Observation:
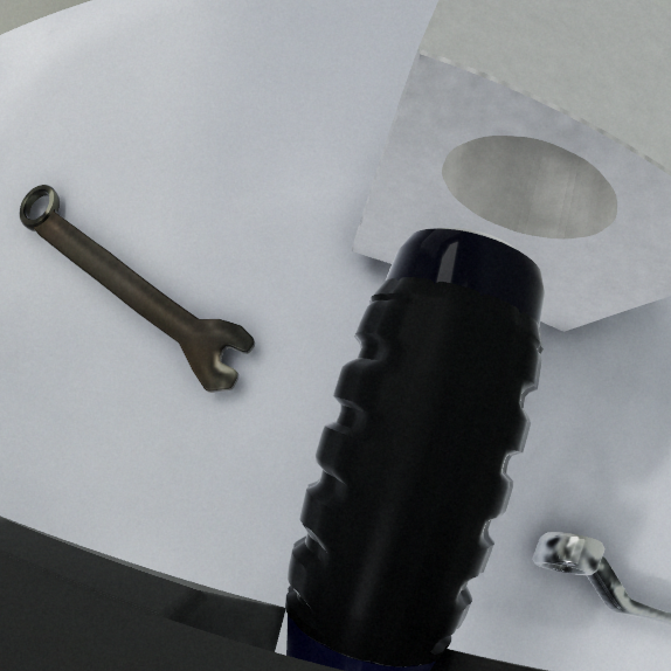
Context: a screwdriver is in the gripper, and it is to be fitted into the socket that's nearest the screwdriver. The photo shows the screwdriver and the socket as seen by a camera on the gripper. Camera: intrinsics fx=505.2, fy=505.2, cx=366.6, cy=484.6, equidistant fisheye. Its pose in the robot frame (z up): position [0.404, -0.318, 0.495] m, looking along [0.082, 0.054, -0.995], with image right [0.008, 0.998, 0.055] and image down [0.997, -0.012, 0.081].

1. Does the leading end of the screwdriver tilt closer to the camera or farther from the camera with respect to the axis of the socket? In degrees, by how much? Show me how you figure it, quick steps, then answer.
If it were straight, the screwdriver would be seen about 64° from end-on
It's seen about 69° from end-on
Its back end leans 69 - 64 = 5° farther from the camera, so its leading end points closer to the camera
Final answer: 5 degrees closer
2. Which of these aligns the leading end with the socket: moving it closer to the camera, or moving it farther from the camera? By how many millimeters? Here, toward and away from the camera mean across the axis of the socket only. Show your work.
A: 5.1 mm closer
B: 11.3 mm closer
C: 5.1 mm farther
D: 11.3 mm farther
Leading end at [478, 245], socket at [529, 192]
Gap along the axis ≈ 22.0 mm
Pushed straight in, it lands at [502, 155]
Its miss has a component of 29.2 px closer to the camera
Scale that way ≈ 2.59 px/mm
Offset = 29.2 / 2.59 = 11.3 mm
Final answer: D
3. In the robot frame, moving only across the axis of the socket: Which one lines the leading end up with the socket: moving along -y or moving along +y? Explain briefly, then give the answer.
Move right ≈ 7.1 mm, along [0.29, 0.94, 0.20]
Move farther from the camera ≈ 11.3 mm, along [0.06, 0.19, -0.98]
y: 7.1 × 0.94 + 11.3 × 0.19 = 8.8 mm
Final answer: +y
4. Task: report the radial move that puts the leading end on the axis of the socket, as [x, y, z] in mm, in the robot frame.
[2.7, 8.8, -9.7]
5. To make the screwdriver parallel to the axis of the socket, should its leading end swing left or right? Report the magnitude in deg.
0 degrees
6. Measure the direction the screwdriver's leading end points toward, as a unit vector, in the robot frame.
[-0.96, 0.28, 0.09]
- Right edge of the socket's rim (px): [614, 221]
